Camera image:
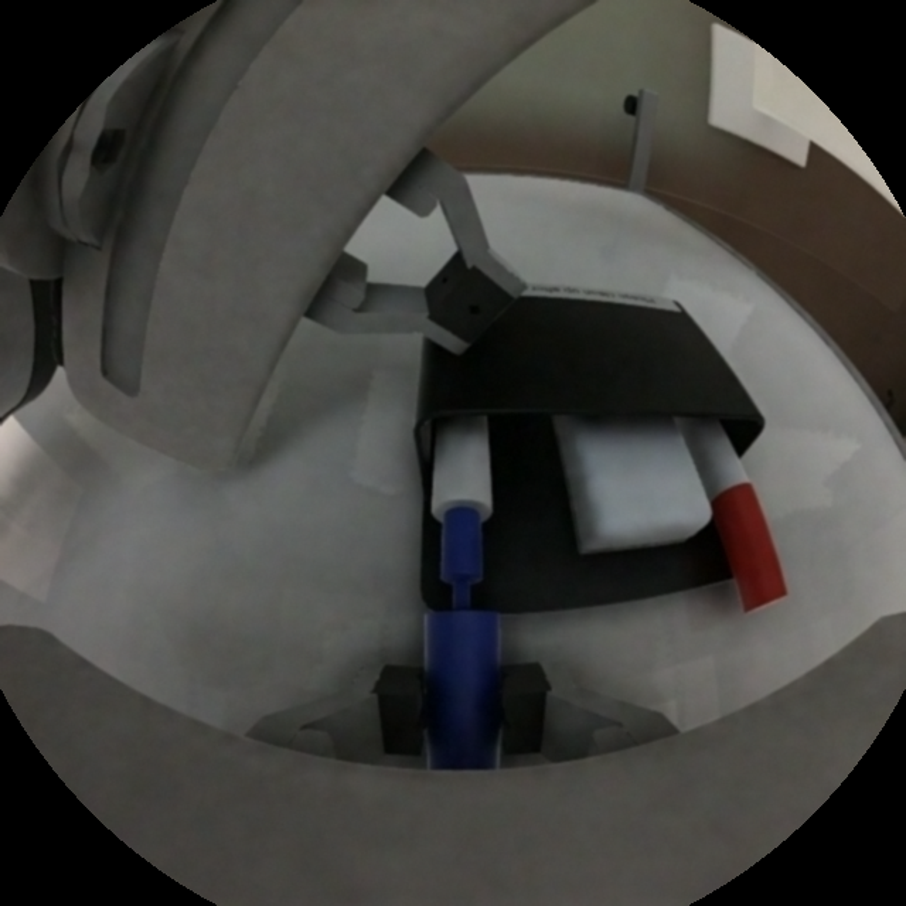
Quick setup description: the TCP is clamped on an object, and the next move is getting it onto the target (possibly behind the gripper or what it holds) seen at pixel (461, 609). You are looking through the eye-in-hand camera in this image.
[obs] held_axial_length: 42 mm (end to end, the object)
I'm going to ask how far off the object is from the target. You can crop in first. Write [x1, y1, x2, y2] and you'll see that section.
[390, 570, 540, 720]
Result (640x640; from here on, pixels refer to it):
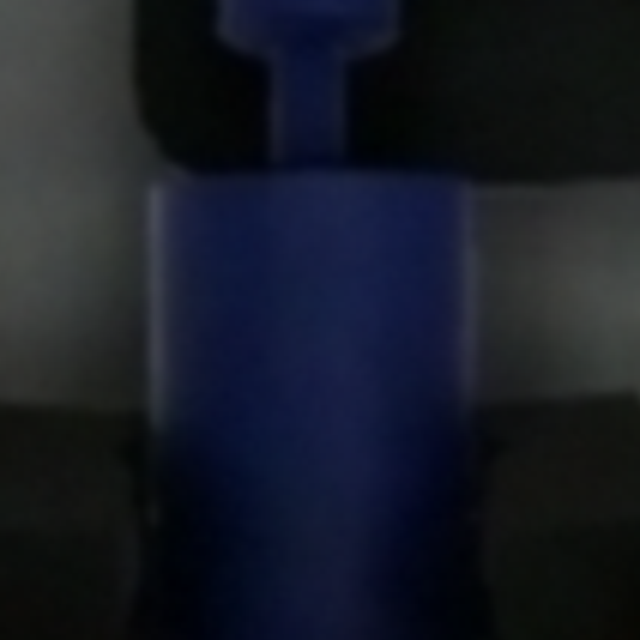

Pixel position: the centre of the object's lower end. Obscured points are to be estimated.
(311, 190)

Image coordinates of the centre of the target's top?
(308, 166)

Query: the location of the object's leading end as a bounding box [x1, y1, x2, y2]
[152, 171, 470, 206]

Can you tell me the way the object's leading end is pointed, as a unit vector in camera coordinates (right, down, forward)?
[0.00, -0.84, 0.54]

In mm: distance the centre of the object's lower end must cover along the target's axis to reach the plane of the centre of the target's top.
1.6 mm

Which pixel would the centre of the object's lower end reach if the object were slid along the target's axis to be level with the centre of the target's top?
(310, 165)

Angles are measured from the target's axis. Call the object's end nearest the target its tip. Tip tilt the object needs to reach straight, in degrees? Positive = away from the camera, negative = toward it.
+4°

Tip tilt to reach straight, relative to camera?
4° away from the camera.

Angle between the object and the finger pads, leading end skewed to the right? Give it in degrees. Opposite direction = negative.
0
